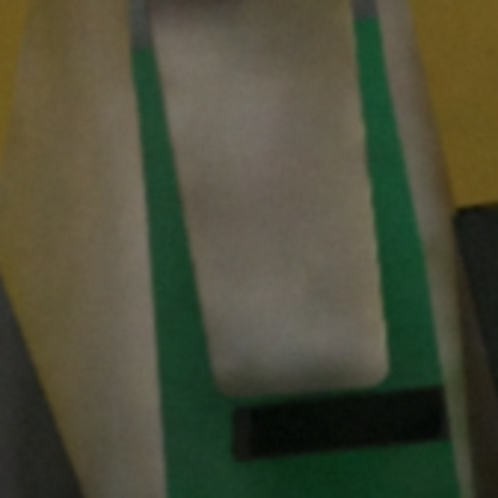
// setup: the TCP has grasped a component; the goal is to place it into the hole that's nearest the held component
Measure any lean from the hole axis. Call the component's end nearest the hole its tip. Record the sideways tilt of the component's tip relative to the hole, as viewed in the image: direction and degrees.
Left, 4°

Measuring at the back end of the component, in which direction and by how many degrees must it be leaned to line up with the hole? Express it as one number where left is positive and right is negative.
+4°

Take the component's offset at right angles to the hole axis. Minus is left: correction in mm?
2 mm

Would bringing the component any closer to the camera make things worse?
No

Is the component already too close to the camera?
No
